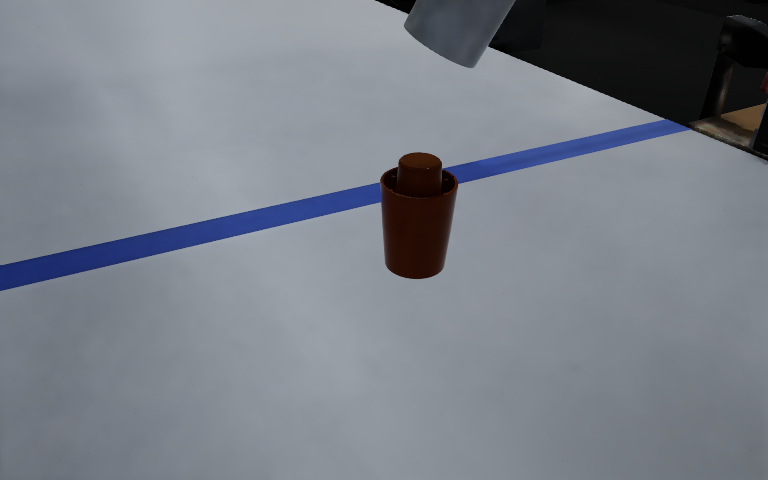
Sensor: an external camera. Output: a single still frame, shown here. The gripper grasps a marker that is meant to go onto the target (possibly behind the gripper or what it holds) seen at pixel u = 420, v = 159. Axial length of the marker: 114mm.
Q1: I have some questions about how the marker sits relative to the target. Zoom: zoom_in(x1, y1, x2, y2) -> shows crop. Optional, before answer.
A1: zoom_in(330, 0, 590, 260)
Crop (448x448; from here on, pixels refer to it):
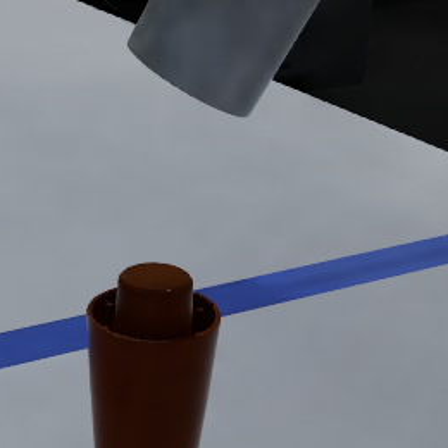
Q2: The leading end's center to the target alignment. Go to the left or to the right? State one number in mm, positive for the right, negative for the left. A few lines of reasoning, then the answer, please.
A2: Leading end at [187, 80], target at [155, 275]
Gap along the axis ≈ 25.2 mm
Pushed straight on, it lands at [175, 269]
Its miss has a component of 19.9 px to the right
Scale that way ≈ 7.51 px/mm
Offset = 19.9 / 7.51 = 2.6 mm
Answer: -2.6
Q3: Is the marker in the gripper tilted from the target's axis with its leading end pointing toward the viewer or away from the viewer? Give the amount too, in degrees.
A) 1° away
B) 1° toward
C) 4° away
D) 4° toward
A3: D
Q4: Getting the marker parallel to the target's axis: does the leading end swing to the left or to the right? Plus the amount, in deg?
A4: 27° right
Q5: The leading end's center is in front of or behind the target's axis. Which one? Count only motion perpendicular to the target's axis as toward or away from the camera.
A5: Behind
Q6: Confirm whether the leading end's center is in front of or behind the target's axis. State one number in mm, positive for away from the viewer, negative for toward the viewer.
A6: 2.3
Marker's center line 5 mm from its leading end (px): [208, 43]
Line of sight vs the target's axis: 66°
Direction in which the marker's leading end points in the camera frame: [-0.48, 0.77, 0.43]
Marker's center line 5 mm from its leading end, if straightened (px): [190, 38]
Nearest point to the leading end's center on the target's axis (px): [165, 84]
